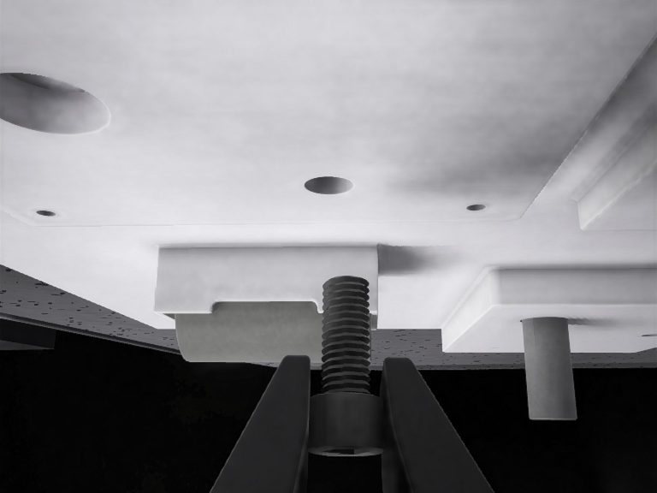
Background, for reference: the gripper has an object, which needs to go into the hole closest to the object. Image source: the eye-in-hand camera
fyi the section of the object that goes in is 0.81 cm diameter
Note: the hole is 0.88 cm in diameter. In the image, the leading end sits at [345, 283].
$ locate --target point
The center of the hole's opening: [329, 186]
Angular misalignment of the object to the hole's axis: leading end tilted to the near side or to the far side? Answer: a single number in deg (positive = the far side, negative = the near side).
+10
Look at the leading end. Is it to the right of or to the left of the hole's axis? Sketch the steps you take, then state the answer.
Leading end at [345, 283], hole at [329, 186]
Gap along the axis ≈ 18.4 mm
Pushed straight in, it lands at [346, 185]
Its miss has a component of 17.0 px right
Scale that way ≈ 5.42 px/mm
Offset = 17.0 / 5.42 = 3.1 mm
Answer: Right
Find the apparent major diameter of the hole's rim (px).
48
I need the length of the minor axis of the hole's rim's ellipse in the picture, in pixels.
17
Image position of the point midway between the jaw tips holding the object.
[337, 375]
